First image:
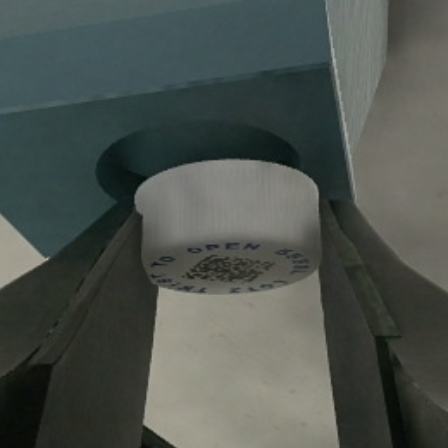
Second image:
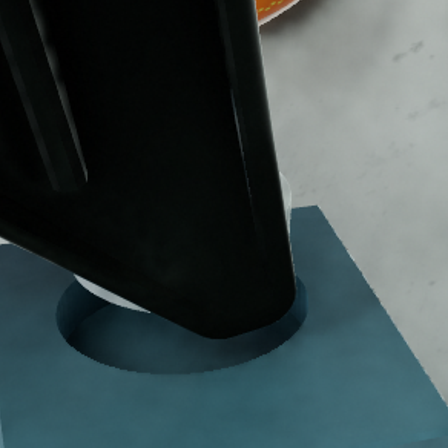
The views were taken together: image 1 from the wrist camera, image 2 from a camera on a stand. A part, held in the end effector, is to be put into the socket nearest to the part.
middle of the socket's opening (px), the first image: (199, 174)
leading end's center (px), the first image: (226, 197)
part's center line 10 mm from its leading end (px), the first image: (228, 255)
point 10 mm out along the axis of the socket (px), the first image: (200, 228)
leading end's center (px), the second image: (180, 259)
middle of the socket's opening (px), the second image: (185, 303)
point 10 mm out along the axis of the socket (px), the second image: (182, 241)
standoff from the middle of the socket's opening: 5 mm
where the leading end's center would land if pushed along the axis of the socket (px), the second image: (182, 287)
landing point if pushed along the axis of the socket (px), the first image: (225, 172)
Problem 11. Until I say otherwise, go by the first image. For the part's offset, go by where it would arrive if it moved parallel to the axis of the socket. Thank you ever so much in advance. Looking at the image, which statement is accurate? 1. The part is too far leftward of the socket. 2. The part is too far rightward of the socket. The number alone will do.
2
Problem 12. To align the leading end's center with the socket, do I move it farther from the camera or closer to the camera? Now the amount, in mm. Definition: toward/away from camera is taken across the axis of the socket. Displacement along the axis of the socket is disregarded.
0 mm
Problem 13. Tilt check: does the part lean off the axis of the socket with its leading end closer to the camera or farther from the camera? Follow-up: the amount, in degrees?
4° closer
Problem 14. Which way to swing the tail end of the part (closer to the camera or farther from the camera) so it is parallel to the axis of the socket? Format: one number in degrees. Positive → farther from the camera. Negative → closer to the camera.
-4
